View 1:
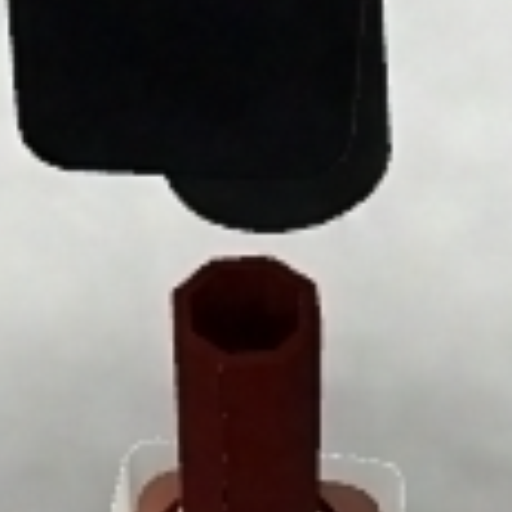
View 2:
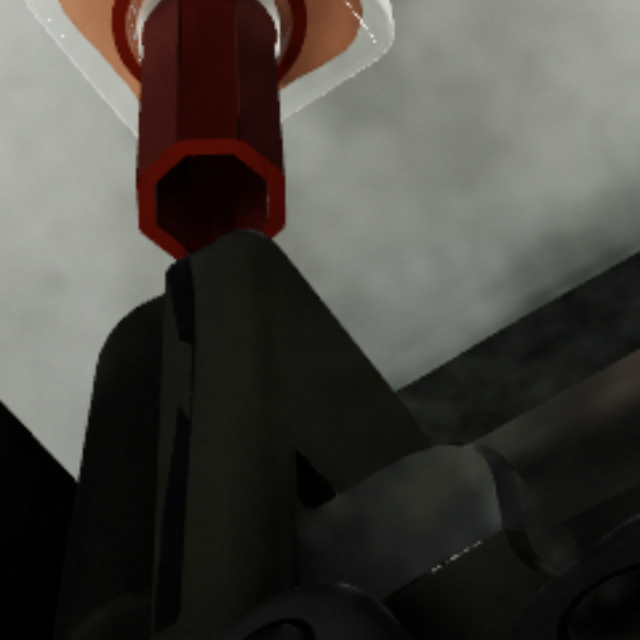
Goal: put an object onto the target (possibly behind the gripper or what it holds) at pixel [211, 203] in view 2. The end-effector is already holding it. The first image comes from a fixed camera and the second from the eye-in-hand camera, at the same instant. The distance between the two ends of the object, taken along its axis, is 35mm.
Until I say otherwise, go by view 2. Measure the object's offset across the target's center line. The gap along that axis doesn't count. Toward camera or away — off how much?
3.6 mm away from the camera.
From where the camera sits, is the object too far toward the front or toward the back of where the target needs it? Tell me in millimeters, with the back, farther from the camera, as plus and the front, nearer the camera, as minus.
+3.6 mm
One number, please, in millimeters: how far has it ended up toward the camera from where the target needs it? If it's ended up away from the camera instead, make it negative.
-3.6 mm
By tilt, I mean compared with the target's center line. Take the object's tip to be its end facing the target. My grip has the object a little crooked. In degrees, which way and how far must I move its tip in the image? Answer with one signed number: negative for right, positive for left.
2°
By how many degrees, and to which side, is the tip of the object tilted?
2° to the right
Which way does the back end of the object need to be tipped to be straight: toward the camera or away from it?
The back end needs to be tipped away from the camera.
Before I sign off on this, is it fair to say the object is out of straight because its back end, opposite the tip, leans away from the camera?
No
